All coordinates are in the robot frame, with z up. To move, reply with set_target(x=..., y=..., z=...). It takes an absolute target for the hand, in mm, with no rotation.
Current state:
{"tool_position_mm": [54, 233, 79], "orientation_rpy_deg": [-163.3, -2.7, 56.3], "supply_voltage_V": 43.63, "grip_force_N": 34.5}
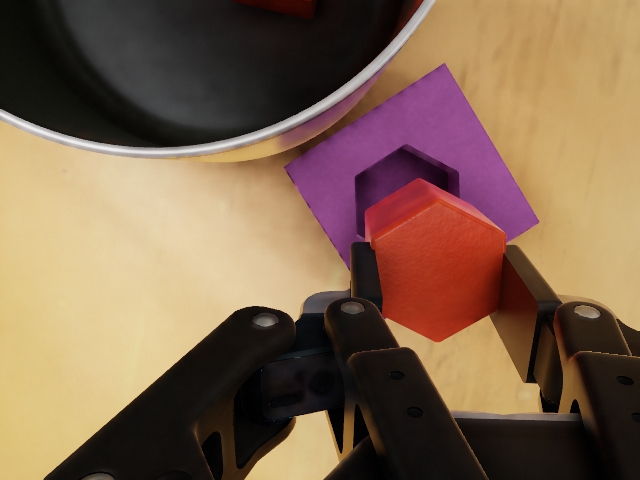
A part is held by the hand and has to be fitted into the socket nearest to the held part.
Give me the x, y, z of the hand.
[54, 233, 79]
